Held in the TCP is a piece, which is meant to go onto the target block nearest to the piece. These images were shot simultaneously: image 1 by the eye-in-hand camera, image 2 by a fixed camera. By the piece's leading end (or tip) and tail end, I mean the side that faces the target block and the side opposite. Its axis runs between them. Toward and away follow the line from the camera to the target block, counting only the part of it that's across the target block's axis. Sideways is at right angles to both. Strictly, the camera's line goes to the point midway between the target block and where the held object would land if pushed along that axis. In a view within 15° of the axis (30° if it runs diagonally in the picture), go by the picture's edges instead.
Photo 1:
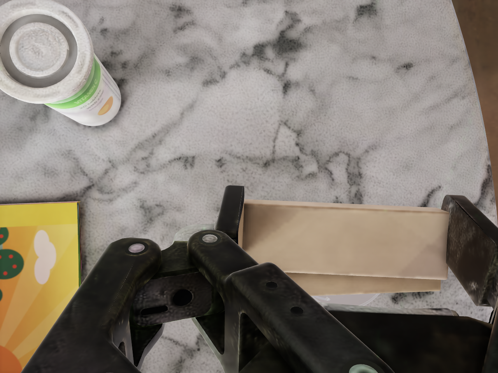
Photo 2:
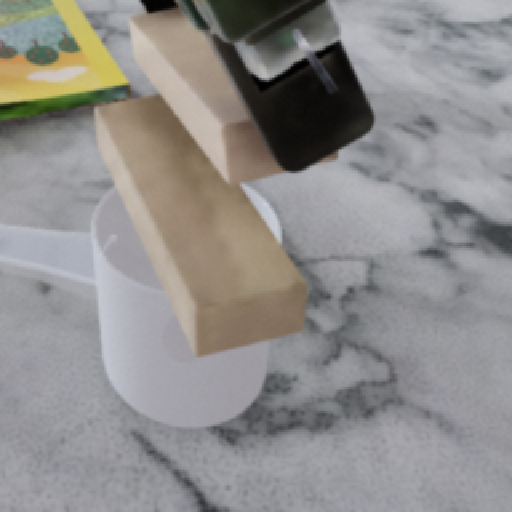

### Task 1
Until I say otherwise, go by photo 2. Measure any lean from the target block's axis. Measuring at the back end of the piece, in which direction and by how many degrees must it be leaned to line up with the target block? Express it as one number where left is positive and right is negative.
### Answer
-8°

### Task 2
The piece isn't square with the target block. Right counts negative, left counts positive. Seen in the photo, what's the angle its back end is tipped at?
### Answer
8°

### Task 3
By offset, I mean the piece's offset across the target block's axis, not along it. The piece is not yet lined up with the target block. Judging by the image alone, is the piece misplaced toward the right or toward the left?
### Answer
Toward the right

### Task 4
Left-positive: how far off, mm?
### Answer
-8.2 mm

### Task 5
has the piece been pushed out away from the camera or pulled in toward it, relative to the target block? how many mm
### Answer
pushed out away from the camera, 18.1 mm

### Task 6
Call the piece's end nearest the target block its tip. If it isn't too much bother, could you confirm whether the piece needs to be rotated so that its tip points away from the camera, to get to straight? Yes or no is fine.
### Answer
Yes

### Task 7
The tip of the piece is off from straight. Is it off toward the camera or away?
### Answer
toward

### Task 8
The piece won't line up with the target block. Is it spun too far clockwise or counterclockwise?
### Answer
It's spun 2° too far clockwise.

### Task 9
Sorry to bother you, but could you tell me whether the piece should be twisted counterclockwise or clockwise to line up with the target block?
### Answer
Counterclockwise

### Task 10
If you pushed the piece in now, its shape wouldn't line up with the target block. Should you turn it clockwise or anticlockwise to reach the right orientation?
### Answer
Turn it anticlockwise.
